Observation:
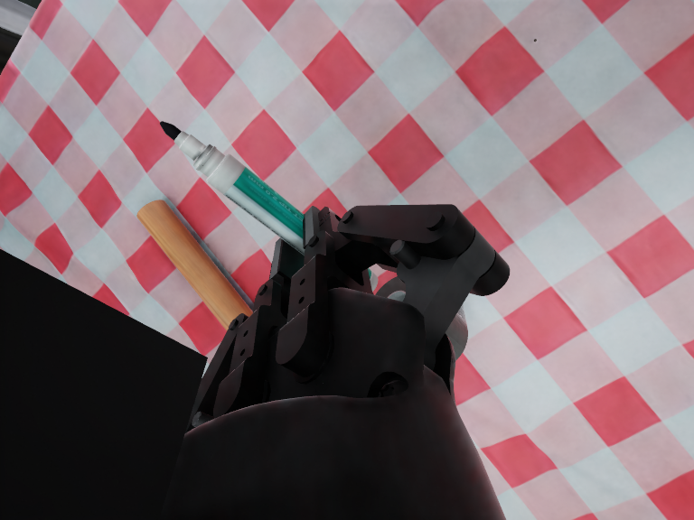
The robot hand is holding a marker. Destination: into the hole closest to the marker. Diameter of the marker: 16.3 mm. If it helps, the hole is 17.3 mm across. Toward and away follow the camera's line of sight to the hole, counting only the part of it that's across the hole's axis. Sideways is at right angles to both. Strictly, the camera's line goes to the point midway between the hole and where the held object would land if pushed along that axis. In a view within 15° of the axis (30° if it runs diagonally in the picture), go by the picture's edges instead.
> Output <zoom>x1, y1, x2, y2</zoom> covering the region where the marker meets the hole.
<zoom>330, 240, 430, 340</zoom>
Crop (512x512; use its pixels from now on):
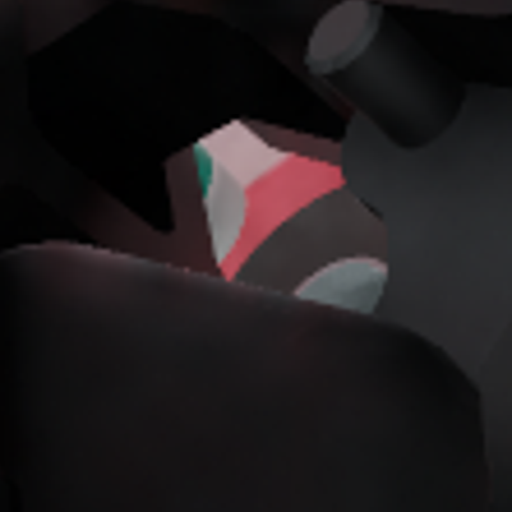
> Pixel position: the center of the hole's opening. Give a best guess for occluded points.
[332, 328]
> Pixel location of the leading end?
[199, 237]
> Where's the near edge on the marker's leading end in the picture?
[228, 261]
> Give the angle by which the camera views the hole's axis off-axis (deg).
50°
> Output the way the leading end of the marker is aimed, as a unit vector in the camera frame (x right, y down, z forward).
[0.70, 0.56, 0.45]
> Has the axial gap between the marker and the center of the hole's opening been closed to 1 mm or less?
no
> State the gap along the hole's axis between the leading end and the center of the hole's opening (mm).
21.4 mm
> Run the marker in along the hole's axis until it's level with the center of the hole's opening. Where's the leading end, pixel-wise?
[316, 332]
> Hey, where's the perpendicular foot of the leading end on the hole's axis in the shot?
[215, 232]
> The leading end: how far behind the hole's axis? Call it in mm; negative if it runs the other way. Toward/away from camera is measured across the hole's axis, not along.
1.8
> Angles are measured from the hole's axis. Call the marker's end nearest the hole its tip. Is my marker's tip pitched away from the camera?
No.
